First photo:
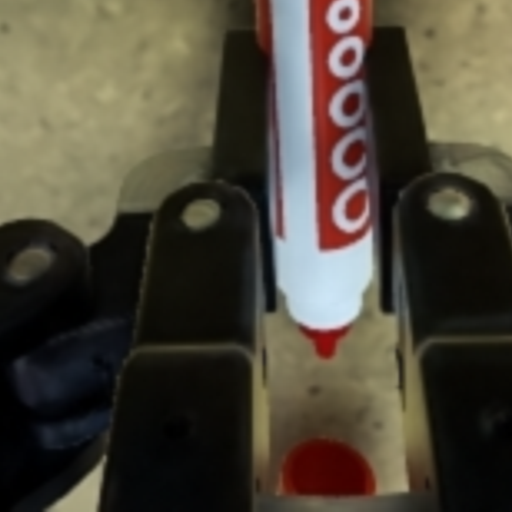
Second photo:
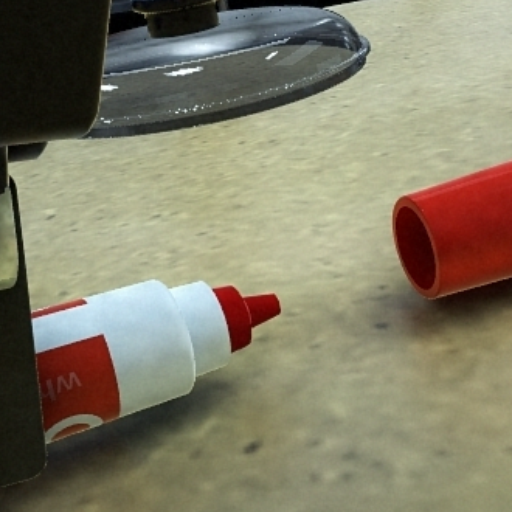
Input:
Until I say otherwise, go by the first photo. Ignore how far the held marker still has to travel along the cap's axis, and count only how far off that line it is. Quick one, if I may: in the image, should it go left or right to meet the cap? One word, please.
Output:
right
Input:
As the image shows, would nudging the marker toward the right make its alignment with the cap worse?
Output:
No
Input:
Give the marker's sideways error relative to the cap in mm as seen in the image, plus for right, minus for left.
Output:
-3 mm
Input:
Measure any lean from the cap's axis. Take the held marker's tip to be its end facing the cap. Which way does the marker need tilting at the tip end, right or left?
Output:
Left
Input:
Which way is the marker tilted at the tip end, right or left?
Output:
Right
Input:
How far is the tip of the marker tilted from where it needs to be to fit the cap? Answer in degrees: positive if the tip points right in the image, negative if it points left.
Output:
+8°
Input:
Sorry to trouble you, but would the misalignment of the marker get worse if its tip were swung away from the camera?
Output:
Yes
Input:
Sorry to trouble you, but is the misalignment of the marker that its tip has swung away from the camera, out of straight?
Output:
Yes
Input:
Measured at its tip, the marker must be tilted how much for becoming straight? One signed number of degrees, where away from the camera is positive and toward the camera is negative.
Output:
-5°
